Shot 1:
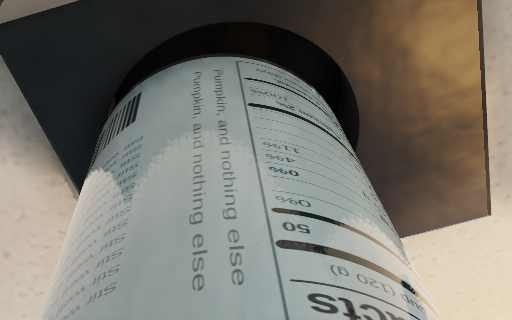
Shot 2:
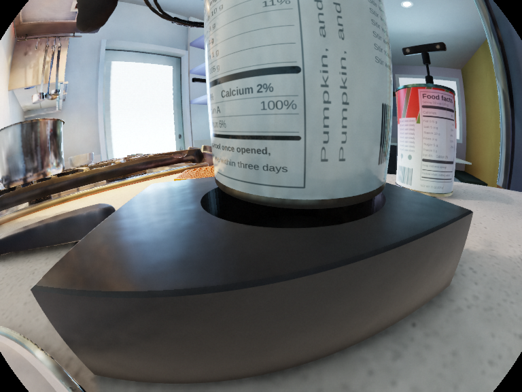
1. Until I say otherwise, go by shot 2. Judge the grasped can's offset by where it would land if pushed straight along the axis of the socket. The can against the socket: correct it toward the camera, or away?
toward the camera
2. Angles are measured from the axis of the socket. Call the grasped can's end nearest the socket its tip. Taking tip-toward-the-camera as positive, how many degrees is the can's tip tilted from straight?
-8 degrees
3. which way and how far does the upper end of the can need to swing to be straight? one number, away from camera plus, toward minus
+8°
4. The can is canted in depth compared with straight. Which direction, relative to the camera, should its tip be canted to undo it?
Toward the camera
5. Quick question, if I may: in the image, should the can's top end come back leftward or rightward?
It should come back 2° leftward.
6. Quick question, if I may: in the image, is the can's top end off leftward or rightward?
It is off 2° rightward.
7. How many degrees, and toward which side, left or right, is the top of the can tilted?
2 degrees, right
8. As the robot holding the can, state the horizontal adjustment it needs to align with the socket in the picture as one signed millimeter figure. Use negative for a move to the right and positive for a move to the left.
+3.3 mm
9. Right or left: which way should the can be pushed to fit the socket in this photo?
It should be pushed to the left.
